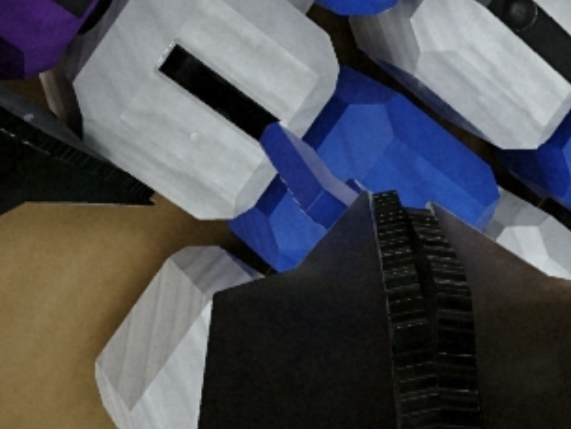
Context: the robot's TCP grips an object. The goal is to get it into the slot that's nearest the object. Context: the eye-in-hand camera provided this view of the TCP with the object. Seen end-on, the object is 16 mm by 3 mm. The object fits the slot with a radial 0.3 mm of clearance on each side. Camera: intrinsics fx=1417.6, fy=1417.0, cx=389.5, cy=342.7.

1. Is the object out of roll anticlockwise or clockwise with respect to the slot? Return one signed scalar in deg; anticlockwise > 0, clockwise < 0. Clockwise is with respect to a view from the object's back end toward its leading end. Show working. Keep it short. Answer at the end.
Across its leading end, its midline runs from [310, 172] to [322, 156]
Matched to the slot, that would run from [310, 172] to [322, 156]
So it's rolled about 0°
Answer: 0
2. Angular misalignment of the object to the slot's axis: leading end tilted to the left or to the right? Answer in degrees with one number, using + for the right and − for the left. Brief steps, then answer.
Leading end at [316, 164]
10 mm back along its center line: [341, 198]
If it were straight, that would be at [354, 190]
The difference has a component of 12.8 px to the left
At about 9.19 px/mm, that's 12.8 / 9.19 = 1.4 mm
Its back end leans asin(1.4 / 10) = 8° that way, so its leading end points to the right
Answer: 8
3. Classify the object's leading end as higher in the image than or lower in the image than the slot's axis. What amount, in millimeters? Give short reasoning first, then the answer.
Leading end at [316, 164], slot at [222, 96]
Gap along the axis ≈ 27.7 mm
Pushed straight in, it lands at [230, 105]
Its miss has a component of 9.5 px toward the bottom of the picture
Scale that way ≈ 8.03 px/mm
Offset = 9.5 / 8.03 = 1.2 mm
Answer: 1.2 mm lower
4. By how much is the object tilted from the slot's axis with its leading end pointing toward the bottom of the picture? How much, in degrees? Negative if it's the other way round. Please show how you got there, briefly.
Leading end at [316, 164]
10 mm back along its center line: [341, 198]
If it were straight, that would be at [354, 190]
The difference has a component of 6.7 px toward the bottom of the picture
At about 9.49 px/mm, that's 6.7 / 9.49 = 0.7 mm
Its back end leans asin(0.7 / 10) = 4° that way, so its leading end points toward the top of the picture
Answer: -4
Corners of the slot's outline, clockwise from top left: [178, 44], [281, 121], [264, 146], [159, 71]
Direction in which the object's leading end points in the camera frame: [-0.29, -0.45, 0.84]
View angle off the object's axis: 25°
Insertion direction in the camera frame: [-0.43, -0.37, 0.83]
